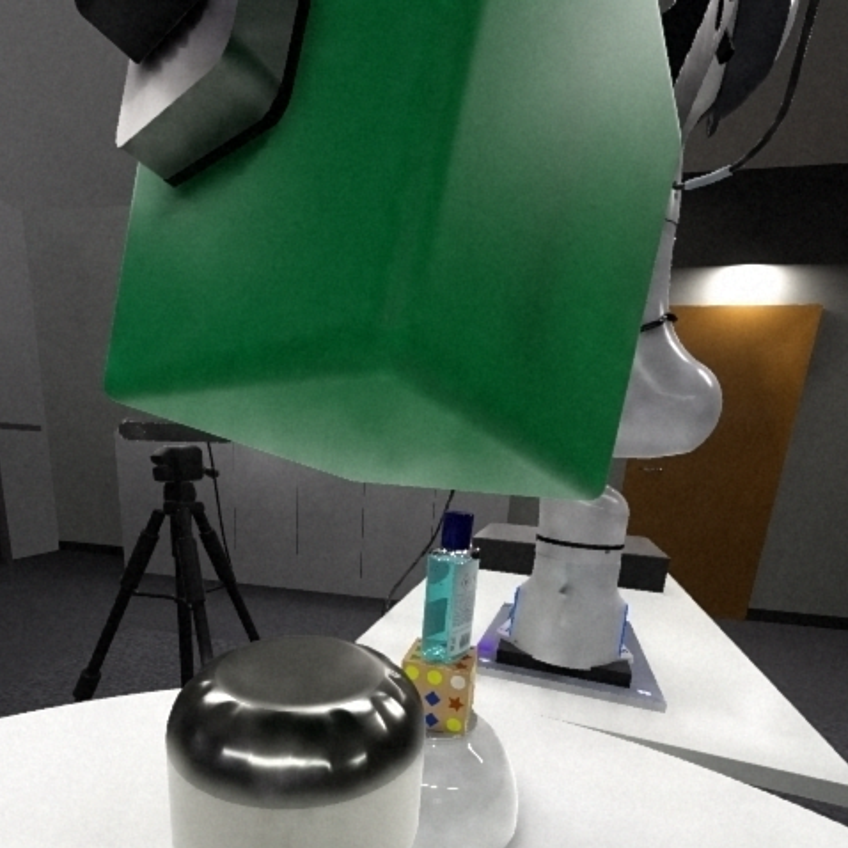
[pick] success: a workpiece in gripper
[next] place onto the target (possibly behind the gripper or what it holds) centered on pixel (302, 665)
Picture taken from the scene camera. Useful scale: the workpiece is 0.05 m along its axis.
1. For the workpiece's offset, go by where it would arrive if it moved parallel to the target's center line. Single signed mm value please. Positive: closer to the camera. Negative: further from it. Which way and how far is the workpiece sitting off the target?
8.2
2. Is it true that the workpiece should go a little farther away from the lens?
Yes
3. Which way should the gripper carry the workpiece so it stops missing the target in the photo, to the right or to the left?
It should carry it to the left.
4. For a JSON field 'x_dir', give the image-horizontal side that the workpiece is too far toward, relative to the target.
right
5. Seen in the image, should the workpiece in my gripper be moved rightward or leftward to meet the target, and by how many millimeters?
Leftward, 8.0 mm
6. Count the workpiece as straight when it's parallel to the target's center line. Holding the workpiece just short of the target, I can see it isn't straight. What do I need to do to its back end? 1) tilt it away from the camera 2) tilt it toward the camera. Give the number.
2
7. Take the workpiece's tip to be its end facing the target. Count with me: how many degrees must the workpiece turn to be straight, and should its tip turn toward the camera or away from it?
9 degrees, away from the camera.
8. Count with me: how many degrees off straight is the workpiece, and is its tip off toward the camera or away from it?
9 degrees, toward the camera.
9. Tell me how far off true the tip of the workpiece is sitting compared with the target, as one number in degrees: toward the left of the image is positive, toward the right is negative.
9°
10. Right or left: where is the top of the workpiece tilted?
right
